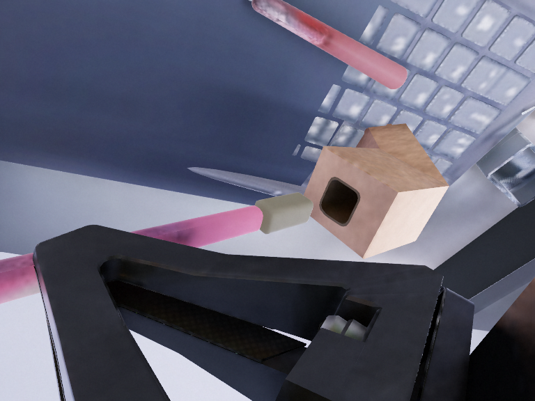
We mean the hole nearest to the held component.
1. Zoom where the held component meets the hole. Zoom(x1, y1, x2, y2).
zoom(230, 120, 390, 280)
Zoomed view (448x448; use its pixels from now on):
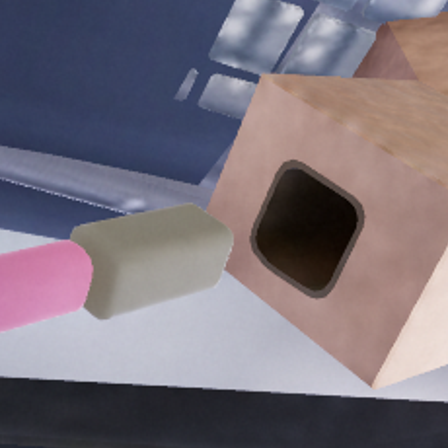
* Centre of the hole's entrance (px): [303, 230]
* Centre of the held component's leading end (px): [203, 244]
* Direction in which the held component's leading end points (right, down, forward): [0.72, -0.16, 0.68]
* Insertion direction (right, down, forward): [0.73, -0.08, 0.68]
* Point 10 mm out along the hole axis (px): [263, 235]
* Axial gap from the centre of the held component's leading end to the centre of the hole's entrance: 1.94 cm
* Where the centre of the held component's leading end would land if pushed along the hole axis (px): [286, 233]
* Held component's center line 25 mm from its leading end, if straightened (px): [69, 262]
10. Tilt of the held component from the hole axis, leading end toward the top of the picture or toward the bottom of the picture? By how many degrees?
Up, 5°
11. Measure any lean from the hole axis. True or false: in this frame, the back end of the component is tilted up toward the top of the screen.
False
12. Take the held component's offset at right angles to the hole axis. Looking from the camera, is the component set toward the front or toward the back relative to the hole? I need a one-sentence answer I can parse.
It is set toward the back.
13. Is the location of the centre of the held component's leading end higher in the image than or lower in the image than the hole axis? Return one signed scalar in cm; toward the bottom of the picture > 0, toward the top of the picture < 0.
+0.01
